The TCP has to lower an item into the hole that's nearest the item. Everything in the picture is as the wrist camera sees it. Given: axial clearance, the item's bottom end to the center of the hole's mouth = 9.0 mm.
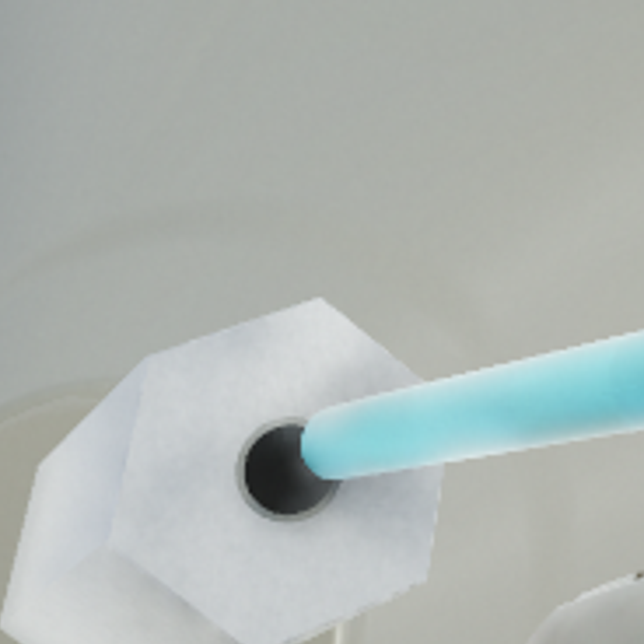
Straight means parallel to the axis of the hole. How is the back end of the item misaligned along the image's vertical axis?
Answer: Tilted down
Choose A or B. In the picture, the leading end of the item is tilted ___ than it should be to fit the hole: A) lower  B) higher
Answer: B
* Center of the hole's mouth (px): [290, 469]
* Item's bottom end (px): [333, 443]
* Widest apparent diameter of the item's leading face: 76 px
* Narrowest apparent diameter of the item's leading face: 70 px
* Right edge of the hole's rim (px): [334, 475]
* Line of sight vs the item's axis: 19 degrees
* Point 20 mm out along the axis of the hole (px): [350, 426]
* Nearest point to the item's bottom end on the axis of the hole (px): [316, 451]
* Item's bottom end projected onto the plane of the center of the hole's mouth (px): [307, 461]
